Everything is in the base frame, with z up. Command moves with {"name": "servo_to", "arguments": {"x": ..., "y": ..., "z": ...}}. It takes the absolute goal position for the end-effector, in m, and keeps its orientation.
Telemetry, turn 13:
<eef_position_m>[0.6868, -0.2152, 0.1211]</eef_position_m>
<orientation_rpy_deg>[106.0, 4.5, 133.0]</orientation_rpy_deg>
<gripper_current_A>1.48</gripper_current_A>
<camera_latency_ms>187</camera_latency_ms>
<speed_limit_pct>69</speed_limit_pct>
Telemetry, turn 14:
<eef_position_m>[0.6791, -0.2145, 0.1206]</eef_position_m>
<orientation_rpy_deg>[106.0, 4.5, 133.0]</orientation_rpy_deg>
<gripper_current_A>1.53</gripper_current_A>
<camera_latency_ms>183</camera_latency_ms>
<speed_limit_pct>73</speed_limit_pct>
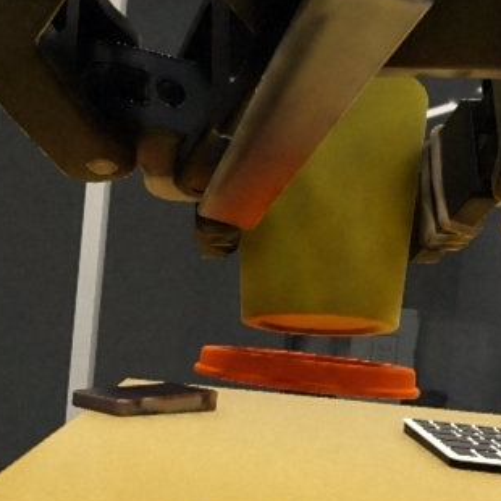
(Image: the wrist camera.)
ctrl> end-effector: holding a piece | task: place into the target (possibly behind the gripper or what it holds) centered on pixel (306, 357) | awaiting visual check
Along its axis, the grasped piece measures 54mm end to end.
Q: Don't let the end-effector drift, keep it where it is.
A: {"name": "servo_to", "arguments": {"x": 0.6791, "y": -0.2145, "z": 0.1206}}

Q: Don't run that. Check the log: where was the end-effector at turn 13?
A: [0.6868, -0.2152, 0.1211]
